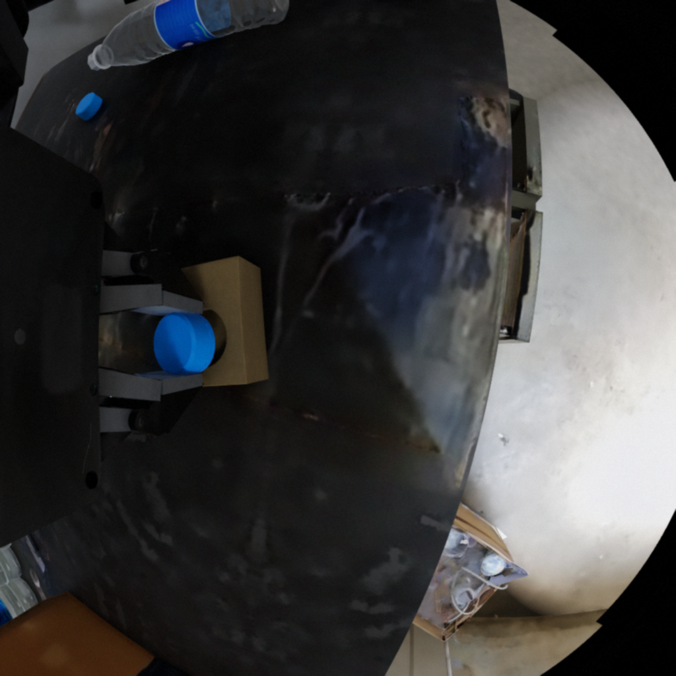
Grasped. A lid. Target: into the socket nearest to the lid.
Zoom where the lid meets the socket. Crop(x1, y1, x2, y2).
crop(130, 280, 250, 400)
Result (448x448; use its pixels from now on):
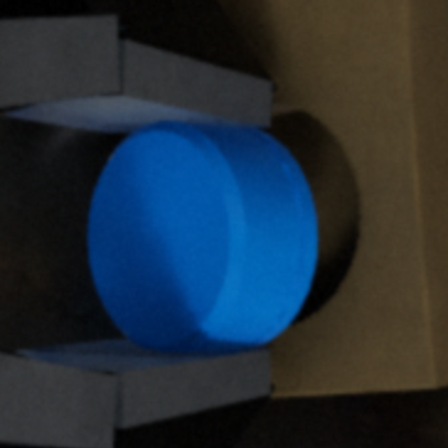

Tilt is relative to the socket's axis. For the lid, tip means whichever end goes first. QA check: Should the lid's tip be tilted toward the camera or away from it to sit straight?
The tip should be tilted 8° away from the camera.
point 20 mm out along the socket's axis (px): [179, 211]

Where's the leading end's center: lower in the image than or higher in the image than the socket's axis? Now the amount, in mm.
3.0 mm lower

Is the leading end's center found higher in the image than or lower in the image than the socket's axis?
lower
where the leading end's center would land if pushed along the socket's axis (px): [263, 238]
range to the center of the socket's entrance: 17.9 cm

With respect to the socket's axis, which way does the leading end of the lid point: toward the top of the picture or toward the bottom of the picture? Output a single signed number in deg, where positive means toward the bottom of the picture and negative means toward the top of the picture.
-2
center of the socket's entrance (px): [263, 216]
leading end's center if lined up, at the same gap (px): [236, 214]
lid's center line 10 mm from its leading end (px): [184, 237]
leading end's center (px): [235, 237]
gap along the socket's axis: 6.9 mm
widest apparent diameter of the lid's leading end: 221 px
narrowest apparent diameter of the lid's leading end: 158 px
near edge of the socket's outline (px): [360, 219]
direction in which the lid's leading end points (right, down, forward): [0.31, 0.01, 0.95]
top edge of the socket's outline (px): [269, 103]
